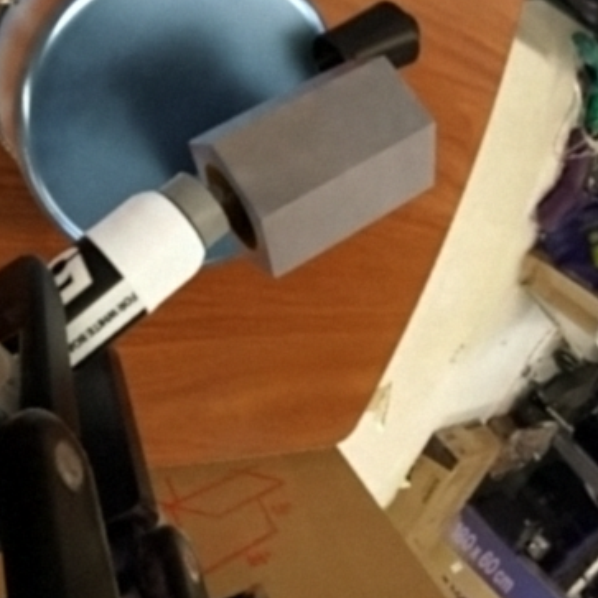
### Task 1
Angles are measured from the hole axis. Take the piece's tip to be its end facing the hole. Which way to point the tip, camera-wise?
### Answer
Toward the camera.
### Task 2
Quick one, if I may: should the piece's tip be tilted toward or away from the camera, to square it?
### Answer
Toward
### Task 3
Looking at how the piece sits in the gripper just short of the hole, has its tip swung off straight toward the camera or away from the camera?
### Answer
Its tip has swung 5° away from the camera.
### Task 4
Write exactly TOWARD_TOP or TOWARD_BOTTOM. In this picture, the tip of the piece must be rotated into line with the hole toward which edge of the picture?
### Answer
TOWARD_BOTTOM
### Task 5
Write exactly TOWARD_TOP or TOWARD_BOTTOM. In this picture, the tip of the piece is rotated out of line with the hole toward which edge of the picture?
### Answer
TOWARD_TOP
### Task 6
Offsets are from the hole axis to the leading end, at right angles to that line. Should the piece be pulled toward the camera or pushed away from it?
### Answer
pushed
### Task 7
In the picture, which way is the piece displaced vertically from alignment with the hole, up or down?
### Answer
Up
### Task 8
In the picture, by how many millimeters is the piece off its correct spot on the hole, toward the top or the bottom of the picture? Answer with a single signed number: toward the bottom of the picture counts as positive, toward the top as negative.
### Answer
-4 mm
